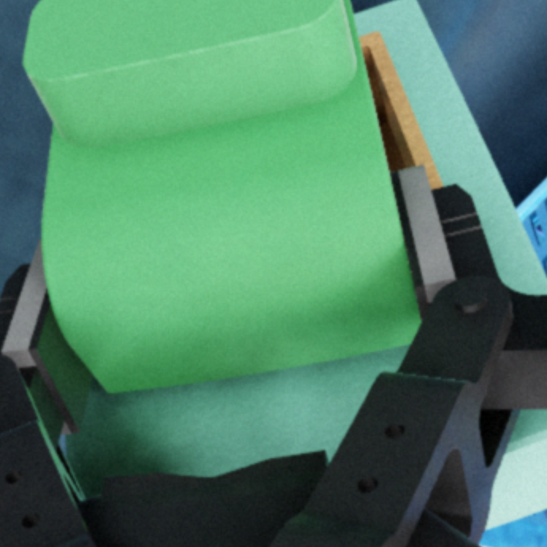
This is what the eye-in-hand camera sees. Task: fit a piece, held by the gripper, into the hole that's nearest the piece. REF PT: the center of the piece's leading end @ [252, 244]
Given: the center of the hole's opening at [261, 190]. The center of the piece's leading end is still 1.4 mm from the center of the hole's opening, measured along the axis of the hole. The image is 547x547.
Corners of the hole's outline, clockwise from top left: [110, 125], [368, 45], [453, 263], [129, 357]

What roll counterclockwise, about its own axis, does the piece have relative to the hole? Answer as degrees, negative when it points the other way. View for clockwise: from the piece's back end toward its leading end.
-6

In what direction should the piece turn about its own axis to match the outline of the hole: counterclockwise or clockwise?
Counterclockwise

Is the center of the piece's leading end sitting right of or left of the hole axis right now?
Left

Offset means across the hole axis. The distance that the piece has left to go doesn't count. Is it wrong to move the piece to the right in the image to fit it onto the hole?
No
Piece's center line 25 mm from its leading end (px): [222, 173]
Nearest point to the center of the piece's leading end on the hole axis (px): [259, 186]

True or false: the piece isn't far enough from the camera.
True

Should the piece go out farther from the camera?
Yes
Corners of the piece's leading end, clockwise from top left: [116, 160], [374, 107], [425, 340], [106, 393]
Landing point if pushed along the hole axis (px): [253, 247]

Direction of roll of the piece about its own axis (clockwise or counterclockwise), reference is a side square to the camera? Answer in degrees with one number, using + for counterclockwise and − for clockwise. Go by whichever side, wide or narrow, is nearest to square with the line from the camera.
-15
